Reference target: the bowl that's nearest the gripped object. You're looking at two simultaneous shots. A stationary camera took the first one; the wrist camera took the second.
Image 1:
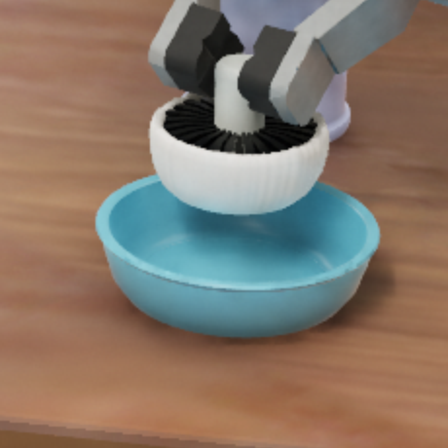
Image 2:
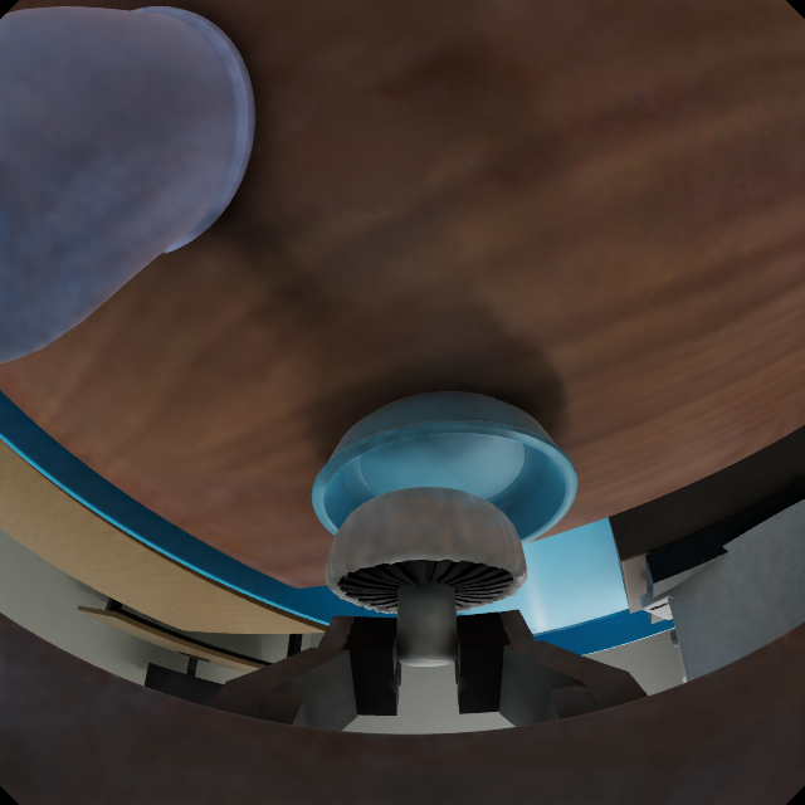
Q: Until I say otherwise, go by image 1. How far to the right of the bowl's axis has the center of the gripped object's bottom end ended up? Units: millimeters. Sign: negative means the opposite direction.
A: -1
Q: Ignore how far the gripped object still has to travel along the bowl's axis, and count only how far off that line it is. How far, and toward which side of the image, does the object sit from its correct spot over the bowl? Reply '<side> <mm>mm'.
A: left 1mm
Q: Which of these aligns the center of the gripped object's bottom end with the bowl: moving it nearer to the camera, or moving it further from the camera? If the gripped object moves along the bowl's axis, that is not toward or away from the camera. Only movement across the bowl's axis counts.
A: Nearer
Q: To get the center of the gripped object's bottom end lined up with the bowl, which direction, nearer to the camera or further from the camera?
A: Nearer
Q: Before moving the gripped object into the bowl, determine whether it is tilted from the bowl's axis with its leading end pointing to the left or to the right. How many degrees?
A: 0°
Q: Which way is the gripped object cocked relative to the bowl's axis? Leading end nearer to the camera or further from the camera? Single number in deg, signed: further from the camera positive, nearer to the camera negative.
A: 0
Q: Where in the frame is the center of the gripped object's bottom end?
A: [235, 189]
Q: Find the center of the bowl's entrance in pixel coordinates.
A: [237, 223]
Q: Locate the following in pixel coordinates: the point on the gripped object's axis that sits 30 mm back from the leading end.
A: [241, 81]
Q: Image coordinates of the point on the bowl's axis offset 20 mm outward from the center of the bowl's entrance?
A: [241, 151]
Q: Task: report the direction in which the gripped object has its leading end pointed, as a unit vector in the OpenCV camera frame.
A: [-0.02, 0.90, 0.44]
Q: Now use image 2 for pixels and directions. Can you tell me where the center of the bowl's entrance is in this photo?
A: [446, 514]
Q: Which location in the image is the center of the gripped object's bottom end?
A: [425, 520]
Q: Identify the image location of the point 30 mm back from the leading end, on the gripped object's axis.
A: [427, 639]
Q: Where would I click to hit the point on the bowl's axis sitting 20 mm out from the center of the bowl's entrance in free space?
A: [449, 583]
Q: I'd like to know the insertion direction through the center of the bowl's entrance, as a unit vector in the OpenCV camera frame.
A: [0.02, -0.70, 0.72]
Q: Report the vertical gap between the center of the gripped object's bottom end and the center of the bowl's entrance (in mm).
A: 5 mm
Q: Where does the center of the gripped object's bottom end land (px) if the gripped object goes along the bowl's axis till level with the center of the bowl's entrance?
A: [424, 502]
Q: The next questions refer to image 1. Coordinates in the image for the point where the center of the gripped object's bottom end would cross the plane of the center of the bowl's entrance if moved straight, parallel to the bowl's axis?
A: [234, 208]
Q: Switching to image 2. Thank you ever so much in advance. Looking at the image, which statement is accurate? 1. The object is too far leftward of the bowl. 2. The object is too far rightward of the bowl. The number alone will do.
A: 1
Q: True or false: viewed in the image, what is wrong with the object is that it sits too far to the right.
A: False
